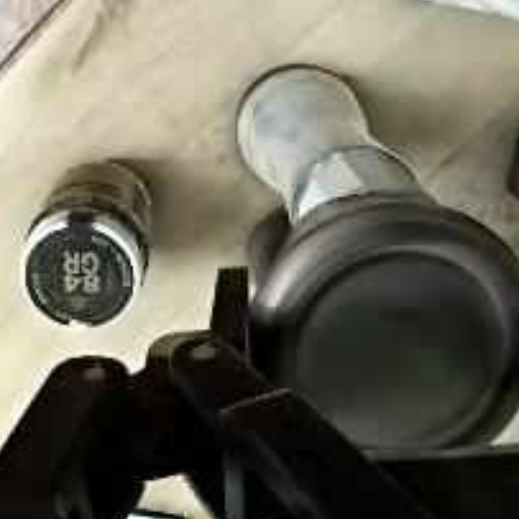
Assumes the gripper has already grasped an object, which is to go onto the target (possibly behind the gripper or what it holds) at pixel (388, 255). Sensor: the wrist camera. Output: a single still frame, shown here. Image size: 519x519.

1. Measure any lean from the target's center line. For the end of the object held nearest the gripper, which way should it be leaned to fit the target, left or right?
right
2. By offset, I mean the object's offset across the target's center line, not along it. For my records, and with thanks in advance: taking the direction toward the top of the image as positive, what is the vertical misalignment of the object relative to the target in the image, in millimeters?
-3 mm
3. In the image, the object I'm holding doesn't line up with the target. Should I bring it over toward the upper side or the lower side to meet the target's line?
upper
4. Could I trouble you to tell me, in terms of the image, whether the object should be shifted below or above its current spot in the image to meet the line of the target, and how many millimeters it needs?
Above, 3 mm
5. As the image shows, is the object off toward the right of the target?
No
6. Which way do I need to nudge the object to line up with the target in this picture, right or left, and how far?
Right, 11 mm
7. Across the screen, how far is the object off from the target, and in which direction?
11 mm to the left
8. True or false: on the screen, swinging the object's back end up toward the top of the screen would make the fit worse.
True
